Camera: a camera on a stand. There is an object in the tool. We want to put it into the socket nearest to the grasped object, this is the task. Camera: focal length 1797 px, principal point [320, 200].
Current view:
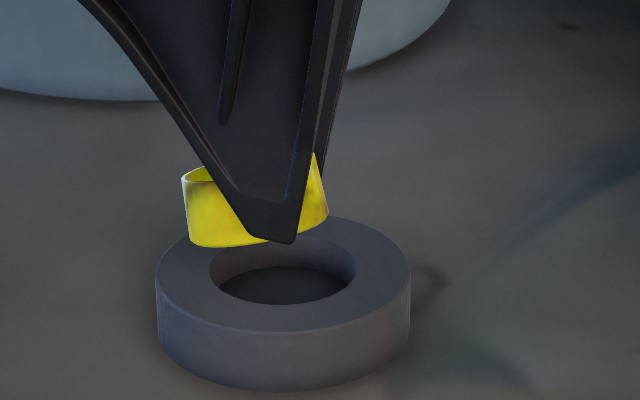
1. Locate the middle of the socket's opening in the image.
[282, 268]
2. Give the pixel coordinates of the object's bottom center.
[260, 228]
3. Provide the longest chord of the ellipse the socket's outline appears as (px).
148 px
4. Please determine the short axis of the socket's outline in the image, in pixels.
71 px
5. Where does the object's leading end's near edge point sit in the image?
[256, 244]
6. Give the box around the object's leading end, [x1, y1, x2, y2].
[191, 209, 329, 248]
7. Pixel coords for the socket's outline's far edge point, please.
[281, 234]
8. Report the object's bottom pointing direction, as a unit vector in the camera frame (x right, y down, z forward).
[0.18, 0.96, 0.19]
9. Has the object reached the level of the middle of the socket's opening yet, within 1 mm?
no
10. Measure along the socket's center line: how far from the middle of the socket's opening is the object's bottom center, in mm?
17.6 mm
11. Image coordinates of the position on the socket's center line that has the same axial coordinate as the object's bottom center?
[281, 212]
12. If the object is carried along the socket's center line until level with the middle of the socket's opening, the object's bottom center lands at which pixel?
[261, 284]
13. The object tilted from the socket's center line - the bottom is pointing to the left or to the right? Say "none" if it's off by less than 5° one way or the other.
right
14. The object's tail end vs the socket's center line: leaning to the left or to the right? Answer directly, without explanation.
left
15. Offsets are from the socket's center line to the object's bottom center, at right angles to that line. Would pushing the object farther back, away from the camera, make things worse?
No
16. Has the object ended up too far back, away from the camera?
No
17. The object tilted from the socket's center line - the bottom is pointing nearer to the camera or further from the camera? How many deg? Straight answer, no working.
nearer, 15°
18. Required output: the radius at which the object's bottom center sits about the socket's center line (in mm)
11.2 mm
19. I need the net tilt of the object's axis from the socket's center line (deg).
18°
